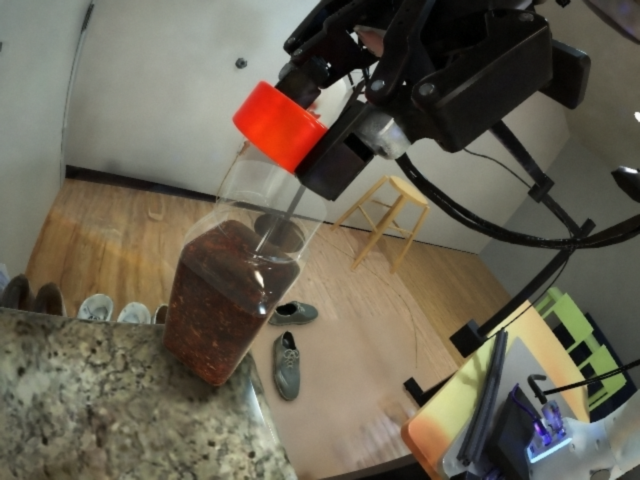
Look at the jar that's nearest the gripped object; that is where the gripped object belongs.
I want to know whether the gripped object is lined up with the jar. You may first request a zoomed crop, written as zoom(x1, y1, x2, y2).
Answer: zoom(210, 40, 410, 240)
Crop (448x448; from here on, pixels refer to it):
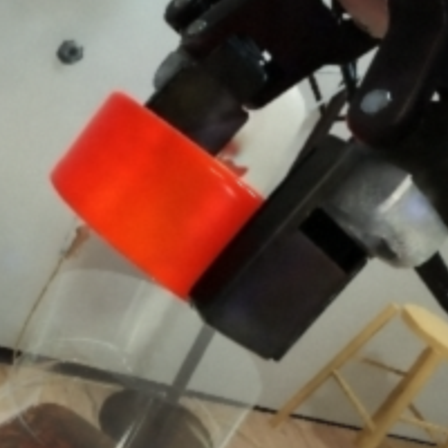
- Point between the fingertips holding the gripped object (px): (151, 268)
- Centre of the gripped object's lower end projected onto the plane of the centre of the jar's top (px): (131, 306)
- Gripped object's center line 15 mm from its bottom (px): (203, 195)
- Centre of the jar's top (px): (158, 332)
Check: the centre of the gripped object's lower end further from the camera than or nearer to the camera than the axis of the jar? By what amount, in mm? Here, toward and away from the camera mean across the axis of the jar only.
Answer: Further, 5.6 mm
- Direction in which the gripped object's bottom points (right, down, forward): [-0.63, 0.71, 0.31]
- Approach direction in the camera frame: [-0.48, 0.72, 0.49]
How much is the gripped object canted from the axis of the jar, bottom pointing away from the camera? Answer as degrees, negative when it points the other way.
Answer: -9
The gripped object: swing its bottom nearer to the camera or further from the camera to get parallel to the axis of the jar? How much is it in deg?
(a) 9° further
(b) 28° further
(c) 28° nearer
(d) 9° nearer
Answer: a
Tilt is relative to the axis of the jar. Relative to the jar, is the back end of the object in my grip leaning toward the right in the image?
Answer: Yes
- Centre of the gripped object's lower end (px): (158, 251)
